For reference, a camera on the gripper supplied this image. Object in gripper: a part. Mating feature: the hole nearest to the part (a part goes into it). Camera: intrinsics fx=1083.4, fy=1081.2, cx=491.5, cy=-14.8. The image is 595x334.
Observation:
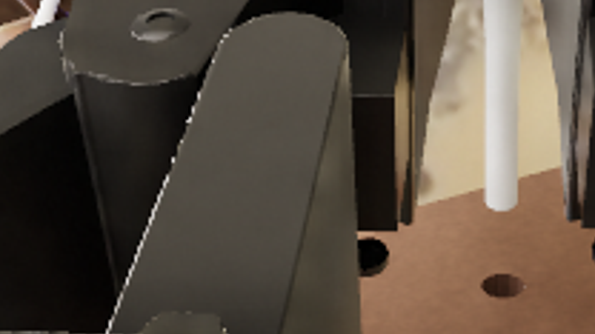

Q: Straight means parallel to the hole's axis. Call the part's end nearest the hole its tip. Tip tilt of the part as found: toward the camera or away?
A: As found, the tip is tilted 2° away from the camera.
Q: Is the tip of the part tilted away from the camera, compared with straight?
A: Yes
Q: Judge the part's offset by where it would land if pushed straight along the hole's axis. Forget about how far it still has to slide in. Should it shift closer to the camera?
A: Yes
